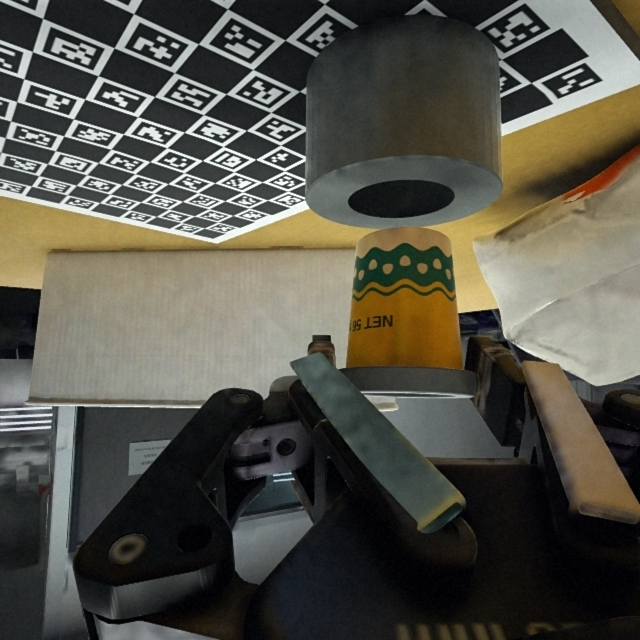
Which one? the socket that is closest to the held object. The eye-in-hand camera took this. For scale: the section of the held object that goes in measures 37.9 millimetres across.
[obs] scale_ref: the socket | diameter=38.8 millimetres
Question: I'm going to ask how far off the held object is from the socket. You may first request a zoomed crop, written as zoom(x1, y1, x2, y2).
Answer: zoom(200, 90, 570, 460)
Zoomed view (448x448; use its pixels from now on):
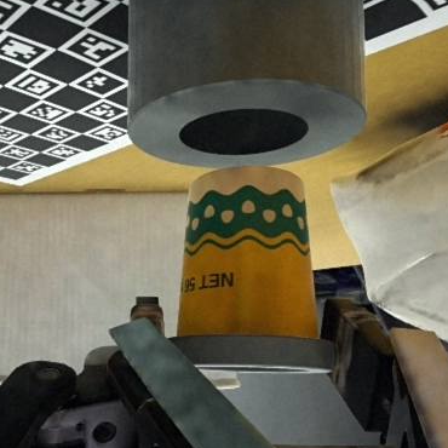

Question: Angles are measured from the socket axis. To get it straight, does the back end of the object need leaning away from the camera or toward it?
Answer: Away from the camera

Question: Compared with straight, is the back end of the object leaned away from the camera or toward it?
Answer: Toward the camera

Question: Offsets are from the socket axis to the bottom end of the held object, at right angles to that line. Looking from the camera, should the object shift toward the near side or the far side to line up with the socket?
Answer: Near side

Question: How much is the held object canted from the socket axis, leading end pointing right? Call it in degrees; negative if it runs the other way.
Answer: 0
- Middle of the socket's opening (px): (242, 134)
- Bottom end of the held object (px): (245, 187)
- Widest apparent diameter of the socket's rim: 130 px
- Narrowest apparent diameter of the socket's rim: 46 px
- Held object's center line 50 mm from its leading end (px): (246, 347)
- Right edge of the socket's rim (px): (308, 130)
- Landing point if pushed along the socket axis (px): (245, 141)
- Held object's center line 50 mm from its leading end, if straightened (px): (246, 347)
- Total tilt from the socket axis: 6°
